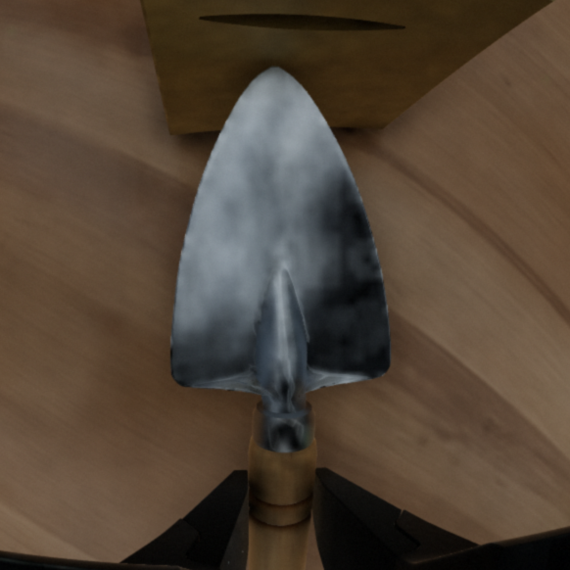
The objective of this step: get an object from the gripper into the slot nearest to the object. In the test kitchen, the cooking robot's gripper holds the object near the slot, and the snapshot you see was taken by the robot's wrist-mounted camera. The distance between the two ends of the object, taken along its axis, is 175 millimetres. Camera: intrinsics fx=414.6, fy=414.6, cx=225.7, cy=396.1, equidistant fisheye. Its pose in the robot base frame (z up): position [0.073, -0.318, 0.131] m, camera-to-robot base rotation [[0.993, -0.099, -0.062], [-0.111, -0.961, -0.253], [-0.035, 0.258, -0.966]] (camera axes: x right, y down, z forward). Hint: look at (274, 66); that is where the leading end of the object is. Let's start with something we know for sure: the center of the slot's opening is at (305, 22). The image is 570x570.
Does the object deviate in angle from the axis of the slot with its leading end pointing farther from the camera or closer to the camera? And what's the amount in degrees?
closer, 6°
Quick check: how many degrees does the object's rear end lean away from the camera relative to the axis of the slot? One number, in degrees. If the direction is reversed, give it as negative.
6
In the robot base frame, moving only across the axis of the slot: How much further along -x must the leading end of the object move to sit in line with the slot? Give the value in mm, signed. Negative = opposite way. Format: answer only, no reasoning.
-4.9
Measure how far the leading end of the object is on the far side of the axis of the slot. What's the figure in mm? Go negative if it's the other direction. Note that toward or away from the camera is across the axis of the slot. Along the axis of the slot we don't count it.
14.4
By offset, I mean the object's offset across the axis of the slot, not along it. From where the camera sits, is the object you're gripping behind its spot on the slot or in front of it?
Behind
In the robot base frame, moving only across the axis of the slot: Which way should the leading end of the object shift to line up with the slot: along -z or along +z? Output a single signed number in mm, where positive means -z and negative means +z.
-15.6
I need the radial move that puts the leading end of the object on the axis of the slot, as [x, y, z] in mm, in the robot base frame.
[4.9, 0.0, 15.6]
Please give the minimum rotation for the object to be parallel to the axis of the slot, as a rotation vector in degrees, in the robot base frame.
[-7, 0, 5]
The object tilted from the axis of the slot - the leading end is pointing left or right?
right
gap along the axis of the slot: 1.3 mm
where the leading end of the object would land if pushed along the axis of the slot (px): (274, 61)
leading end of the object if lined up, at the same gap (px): (307, 27)
